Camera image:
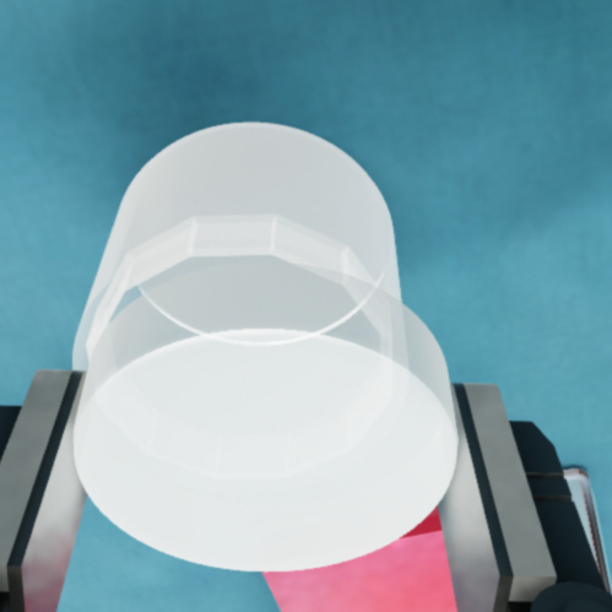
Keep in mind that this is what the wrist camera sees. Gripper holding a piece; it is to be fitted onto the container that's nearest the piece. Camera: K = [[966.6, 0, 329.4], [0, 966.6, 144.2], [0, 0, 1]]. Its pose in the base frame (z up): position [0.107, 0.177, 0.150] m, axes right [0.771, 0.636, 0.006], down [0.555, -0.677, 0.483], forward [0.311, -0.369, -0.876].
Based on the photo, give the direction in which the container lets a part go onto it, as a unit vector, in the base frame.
[0.00, 0.00, -1.00]
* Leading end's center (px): (269, 396)
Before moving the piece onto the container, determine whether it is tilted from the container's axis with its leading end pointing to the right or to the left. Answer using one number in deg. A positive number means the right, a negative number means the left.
-1
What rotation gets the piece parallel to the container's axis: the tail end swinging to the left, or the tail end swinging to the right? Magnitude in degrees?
Left, 1 deg
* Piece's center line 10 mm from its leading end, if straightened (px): (265, 447)
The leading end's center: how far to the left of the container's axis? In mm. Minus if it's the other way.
-4.3
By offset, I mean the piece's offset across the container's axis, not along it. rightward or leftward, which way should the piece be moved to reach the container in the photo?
leftward
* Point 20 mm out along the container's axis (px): (232, 473)
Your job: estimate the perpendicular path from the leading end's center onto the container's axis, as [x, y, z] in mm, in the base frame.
[-3.7, -2.4, 0.0]
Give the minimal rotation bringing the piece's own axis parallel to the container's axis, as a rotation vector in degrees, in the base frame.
[-4, -4, 0]
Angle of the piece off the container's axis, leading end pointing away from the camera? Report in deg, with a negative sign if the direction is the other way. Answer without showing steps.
-6
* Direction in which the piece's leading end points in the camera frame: [-0.02, -0.57, 0.82]
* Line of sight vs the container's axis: 42 deg
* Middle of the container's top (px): (242, 372)
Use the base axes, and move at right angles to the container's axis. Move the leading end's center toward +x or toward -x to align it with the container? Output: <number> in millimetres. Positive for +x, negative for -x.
-3.7
